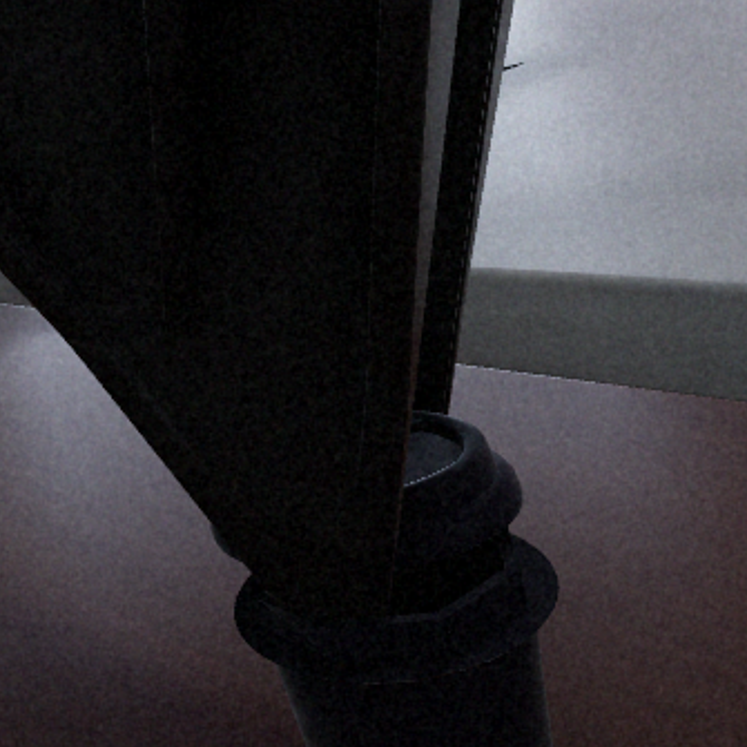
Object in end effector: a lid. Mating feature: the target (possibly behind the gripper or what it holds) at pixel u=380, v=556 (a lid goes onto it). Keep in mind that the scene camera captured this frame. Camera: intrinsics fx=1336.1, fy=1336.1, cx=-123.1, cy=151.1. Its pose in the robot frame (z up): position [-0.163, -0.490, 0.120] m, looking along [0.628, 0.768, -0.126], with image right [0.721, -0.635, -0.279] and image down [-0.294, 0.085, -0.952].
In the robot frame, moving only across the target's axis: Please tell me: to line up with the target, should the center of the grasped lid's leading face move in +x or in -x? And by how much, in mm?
-x, 6.6 mm

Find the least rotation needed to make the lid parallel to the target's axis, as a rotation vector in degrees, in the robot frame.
[2, -4, 0]

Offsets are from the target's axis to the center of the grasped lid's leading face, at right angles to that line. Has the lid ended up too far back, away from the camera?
Yes

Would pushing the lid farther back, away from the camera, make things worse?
Yes

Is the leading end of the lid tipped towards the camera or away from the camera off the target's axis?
towards

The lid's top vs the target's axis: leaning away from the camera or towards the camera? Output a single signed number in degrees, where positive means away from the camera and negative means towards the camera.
4

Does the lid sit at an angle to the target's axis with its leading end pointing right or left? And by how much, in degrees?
left, 1°

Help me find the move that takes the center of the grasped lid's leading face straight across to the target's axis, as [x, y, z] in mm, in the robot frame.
[-6.6, -5.4, 0.0]

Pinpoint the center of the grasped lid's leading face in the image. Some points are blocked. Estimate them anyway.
[361, 510]

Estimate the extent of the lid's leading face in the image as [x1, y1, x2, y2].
[213, 454, 524, 577]

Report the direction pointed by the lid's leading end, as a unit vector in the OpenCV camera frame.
[0.24, 0.97, 0.06]

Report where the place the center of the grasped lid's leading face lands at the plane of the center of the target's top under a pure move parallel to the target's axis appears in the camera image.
[365, 523]
